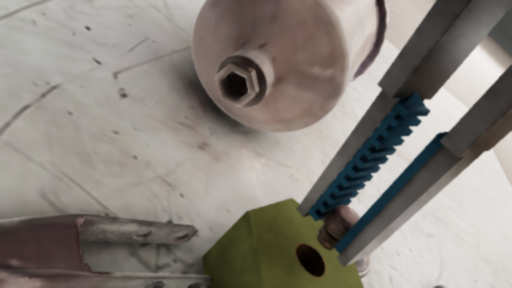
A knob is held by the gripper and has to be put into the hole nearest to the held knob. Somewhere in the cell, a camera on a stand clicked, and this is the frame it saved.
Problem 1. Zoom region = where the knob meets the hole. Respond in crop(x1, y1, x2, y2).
crop(270, 188, 370, 288)
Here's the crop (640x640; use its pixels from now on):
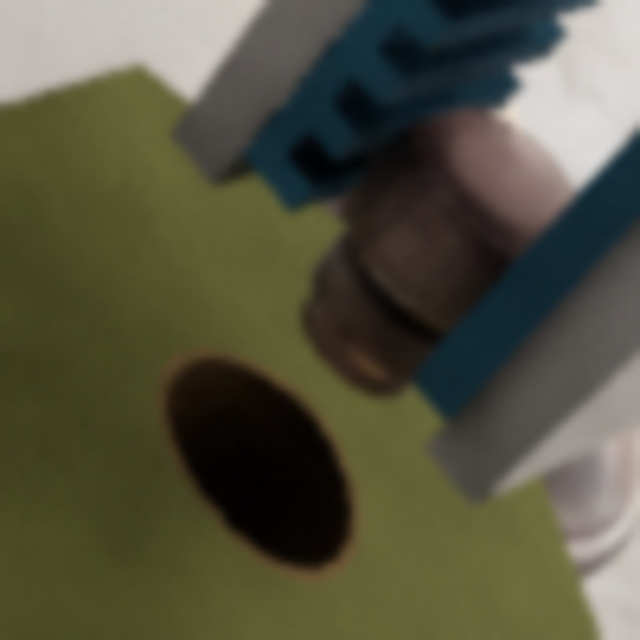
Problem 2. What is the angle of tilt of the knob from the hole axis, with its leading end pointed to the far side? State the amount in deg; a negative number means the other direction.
3
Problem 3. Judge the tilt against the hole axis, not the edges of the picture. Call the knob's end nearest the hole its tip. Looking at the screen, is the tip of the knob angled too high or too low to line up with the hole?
Too low
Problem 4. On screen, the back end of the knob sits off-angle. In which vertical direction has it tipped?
Up
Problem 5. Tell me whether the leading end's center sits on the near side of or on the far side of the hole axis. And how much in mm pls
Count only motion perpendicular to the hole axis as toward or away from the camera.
far side, 1 mm
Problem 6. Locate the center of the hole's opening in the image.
(262, 458)
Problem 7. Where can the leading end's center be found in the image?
(356, 344)
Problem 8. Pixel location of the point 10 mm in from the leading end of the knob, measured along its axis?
(465, 224)
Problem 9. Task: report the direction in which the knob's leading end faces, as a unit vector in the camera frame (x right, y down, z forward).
[-0.48, 0.72, 0.50]
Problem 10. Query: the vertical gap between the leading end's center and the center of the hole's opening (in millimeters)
8 mm
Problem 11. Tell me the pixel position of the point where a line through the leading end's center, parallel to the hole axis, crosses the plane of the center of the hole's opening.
(257, 428)
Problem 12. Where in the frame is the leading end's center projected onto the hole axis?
(363, 375)
